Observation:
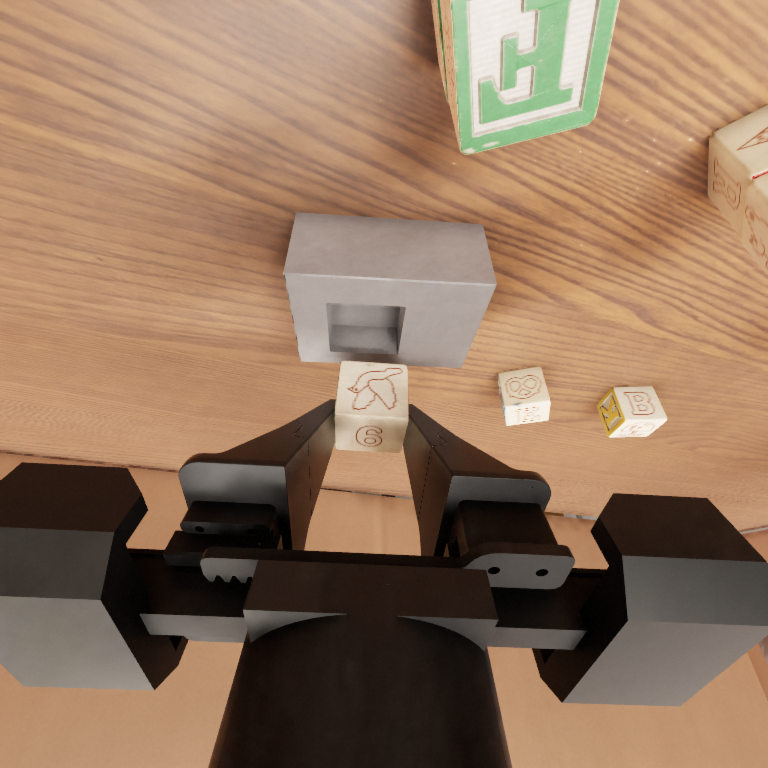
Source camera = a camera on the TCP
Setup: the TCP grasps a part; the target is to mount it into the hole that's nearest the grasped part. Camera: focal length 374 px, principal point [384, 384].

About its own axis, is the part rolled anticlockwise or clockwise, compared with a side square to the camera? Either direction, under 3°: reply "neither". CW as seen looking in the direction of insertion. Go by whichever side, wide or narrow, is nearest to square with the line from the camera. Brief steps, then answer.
Across its leading end, its midline runs from [340, 379] to [403, 383]
Square to the camera, that would run from [340, 380] to [403, 383]
So it's rolled about 1° clockwise
So: neither

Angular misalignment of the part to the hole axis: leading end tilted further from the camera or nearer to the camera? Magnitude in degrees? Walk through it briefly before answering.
If it were straight, the part would be seen about 57° from end-on
It's seen about 52° from end-on
Its tail end leans 57 - 52 = 5° nearer to the camera, so its leading end points further from the camera
So: 5° further

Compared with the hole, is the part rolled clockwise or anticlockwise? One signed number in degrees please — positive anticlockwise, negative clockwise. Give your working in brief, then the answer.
Across its leading end, its midline runs from [340, 379] to [403, 383]
Matched to the hole, that would run from [340, 379] to [403, 383]
So it's rolled about 0°
So: 0

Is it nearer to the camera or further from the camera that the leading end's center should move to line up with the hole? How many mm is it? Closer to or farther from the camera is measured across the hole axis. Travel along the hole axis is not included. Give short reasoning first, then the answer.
Leading end at [372, 381], hole at [365, 330]
Gap along the axis ≈ 16.5 mm
Pushed straight in, it lands at [373, 354]
Its miss has a component of 23.0 px further from the camera
Scale that way ≈ 1.31 px/mm
Offset = 23.0 / 1.31 = 17.6 mm
So: 17.6 mm nearer
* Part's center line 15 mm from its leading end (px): [371, 407]
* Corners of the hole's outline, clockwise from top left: [325, 302], [406, 306], [397, 354], [329, 351]
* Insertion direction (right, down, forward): [0.00, -0.84, 0.54]
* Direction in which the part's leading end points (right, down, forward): [0.02, -0.79, 0.61]
